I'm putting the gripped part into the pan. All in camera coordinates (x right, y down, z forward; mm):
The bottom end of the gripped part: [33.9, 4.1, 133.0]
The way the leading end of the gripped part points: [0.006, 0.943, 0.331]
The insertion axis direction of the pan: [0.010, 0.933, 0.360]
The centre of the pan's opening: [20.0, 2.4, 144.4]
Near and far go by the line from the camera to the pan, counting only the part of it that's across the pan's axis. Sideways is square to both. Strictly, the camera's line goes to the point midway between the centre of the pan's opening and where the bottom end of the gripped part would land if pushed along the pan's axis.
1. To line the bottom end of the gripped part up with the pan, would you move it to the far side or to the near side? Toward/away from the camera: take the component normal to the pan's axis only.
far side
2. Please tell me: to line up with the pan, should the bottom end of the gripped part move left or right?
left
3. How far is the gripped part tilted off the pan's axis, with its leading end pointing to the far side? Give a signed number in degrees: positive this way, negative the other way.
-2
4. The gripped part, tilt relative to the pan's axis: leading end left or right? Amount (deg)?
0°
